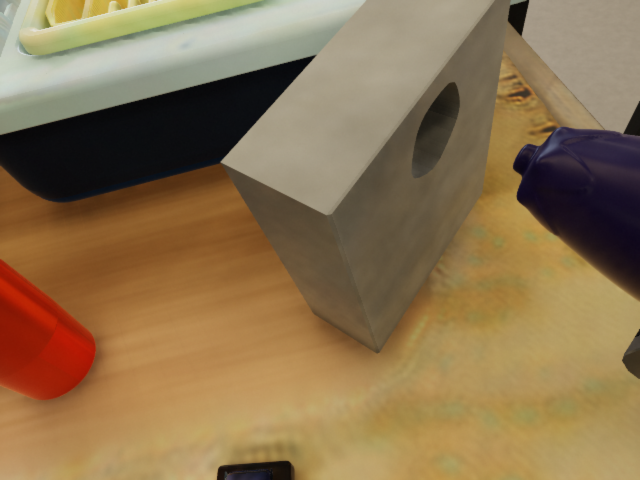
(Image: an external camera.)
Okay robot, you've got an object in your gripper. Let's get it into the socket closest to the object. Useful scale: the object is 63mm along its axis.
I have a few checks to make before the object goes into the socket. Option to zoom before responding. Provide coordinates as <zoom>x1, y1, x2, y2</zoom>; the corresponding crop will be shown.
<zoom>320, 10, 640, 330</zoom>
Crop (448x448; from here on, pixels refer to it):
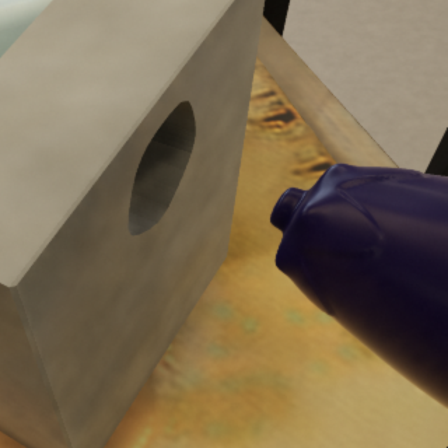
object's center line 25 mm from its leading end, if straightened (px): [433, 258]
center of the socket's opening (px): [162, 172]
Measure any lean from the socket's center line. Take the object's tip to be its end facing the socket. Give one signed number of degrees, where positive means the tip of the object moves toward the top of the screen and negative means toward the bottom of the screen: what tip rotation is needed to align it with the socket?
-5
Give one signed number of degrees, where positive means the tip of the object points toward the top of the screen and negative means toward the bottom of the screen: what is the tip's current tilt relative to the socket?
5
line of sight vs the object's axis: 85°
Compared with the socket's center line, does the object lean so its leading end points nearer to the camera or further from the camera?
nearer
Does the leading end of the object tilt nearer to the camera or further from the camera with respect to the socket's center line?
nearer
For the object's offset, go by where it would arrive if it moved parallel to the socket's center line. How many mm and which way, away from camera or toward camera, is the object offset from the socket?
1 mm toward the camera.
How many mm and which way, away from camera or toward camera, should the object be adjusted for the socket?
1 mm away from the camera.
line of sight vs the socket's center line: 71°
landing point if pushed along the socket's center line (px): [163, 164]
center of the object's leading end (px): [276, 203]
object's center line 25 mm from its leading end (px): [425, 270]
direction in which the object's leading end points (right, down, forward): [-0.80, -0.49, 0.35]
